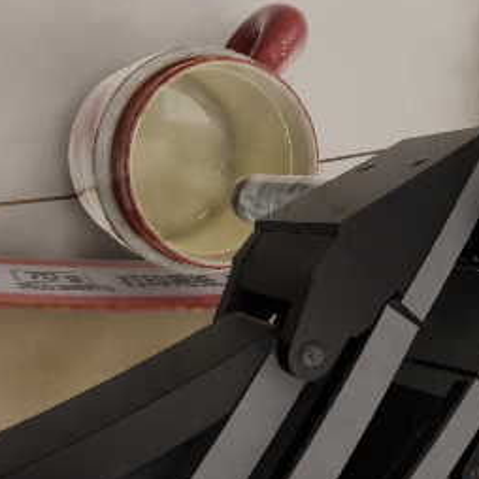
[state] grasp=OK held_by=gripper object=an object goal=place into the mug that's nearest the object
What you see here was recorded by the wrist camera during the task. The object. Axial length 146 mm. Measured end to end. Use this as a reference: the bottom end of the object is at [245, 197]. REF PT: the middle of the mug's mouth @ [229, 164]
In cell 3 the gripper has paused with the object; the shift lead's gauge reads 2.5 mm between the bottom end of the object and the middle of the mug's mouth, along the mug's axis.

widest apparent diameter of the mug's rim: 200 px
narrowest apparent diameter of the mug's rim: 182 px
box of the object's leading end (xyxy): [225, 176, 264, 218]
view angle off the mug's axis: 24°
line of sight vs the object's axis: 23°
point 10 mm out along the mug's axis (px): [241, 165]
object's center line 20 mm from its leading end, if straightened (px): [271, 203]
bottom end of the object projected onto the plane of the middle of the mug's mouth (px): [242, 197]

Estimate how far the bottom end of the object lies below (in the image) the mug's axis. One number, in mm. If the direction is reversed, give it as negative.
11.2

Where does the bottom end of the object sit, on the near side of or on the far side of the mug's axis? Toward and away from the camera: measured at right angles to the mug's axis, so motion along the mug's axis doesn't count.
far side

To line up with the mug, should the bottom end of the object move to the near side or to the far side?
near side

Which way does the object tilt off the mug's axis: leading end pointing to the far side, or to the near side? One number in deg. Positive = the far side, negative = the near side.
3
